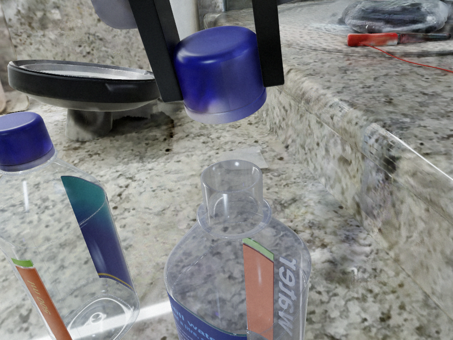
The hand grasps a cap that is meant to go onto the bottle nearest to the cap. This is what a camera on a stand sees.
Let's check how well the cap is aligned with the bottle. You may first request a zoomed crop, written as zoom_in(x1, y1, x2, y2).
zoom_in(120, 0, 360, 240)
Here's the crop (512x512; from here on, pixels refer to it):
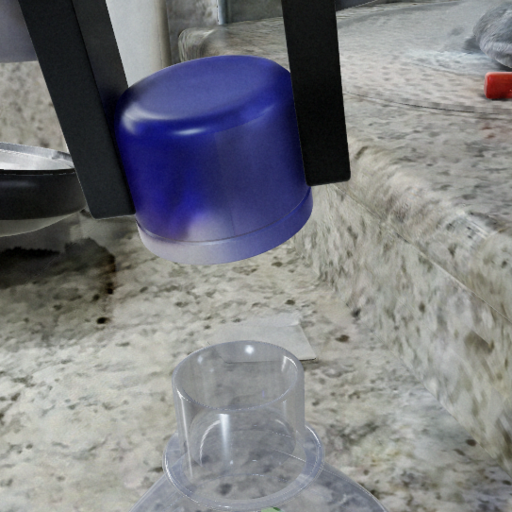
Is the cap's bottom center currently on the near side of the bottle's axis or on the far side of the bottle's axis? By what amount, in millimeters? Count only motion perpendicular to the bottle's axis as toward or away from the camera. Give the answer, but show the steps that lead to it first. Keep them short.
Bottom at (225, 215), bottle at (237, 374)
Gap along the axis ≈ 29.7 mm
Pushed straight on, it lands at (236, 358)
Its miss has a component of 16.6 px to the far side
Scale that way ≈ 2.84 px/mm
Offset = 16.6 / 2.84 = 5.8 mm
Answer: 5.8 mm to the far side
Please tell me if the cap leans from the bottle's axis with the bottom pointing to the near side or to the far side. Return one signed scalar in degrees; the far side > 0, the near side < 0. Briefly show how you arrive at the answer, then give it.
Bottom at (225, 215)
20 mm back along its center line: (203, 105)
If it were straight, that would be at (217, 98)
The difference has a component of 4.3 px to the near side
At about 1.62 px/mm, that's 4.3 / 1.62 = 2.7 mm
Its back end leans asin(2.7 / 20) = 8° that way, so its bottom points to the far side
Answer: 8
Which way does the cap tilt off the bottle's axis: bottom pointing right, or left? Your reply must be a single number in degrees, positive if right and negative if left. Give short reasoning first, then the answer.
Bottom at (225, 215)
20 mm back along its center line: (203, 105)
If it were straight, that would be at (217, 98)
The difference has a component of 14.2 px left
At about 6.26 px/mm, that's 14.2 / 6.26 = 2.3 mm
Its back end leans asin(2.3 / 20) = 7° that way, so its bottom points right
Answer: 7
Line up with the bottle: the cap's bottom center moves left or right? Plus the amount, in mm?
0.0 mm
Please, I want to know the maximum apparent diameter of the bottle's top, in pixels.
133
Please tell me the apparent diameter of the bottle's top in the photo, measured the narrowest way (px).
74
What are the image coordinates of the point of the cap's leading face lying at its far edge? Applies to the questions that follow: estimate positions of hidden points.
(221, 175)
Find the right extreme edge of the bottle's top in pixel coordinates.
(304, 369)
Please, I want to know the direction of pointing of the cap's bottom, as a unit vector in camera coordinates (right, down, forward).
[0.18, 0.74, 0.64]
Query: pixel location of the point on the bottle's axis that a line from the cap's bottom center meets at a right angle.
(226, 228)
